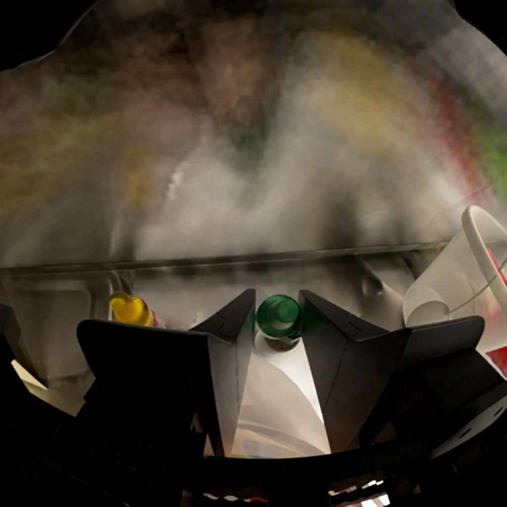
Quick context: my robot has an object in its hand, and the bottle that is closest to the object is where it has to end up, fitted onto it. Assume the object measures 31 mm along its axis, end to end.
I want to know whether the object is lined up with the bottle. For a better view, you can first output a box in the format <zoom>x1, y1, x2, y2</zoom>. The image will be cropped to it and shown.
<zoom>210, 230, 340, 360</zoom>
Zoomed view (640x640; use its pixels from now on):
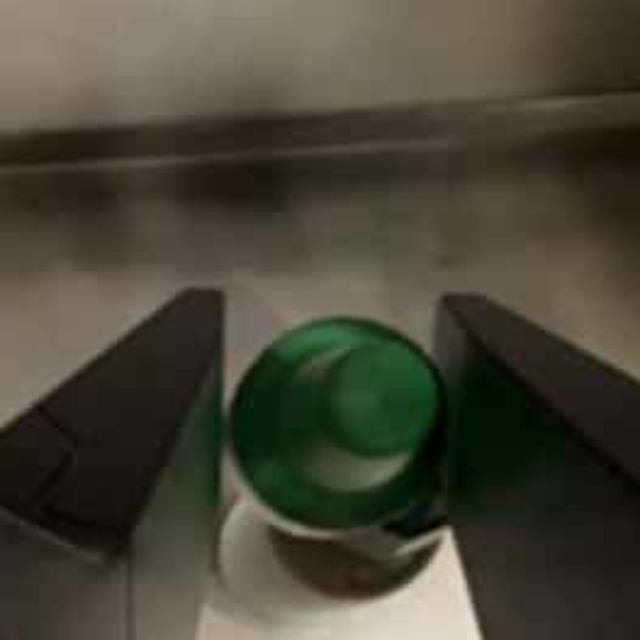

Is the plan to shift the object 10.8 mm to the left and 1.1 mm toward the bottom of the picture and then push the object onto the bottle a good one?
No. That move goes the wrong way. Tilt the object's rear end 7.9° to the right and 11.1° toward the top of the picture, pivoting on its leading end. Shift the object 10.8 mm to the right and 1.1 mm toward the bottom of the picture. Then guide it straight on.

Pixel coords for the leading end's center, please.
(324, 436)

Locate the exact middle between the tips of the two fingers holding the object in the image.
(318, 344)

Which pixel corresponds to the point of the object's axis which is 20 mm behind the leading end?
(345, 410)

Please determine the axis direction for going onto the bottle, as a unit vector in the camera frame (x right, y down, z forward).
[-0.13, 0.55, 0.83]

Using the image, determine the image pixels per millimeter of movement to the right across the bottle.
8.9

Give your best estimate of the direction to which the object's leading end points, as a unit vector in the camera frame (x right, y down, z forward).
[0.01, 0.38, 0.92]

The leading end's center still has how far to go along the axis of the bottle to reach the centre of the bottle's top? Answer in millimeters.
7.5 mm

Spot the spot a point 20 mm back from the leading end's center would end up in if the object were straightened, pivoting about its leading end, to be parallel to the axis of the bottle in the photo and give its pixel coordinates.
(376, 365)

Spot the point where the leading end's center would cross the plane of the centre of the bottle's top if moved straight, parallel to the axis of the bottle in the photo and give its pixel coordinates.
(308, 457)

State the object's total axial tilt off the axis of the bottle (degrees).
13.7
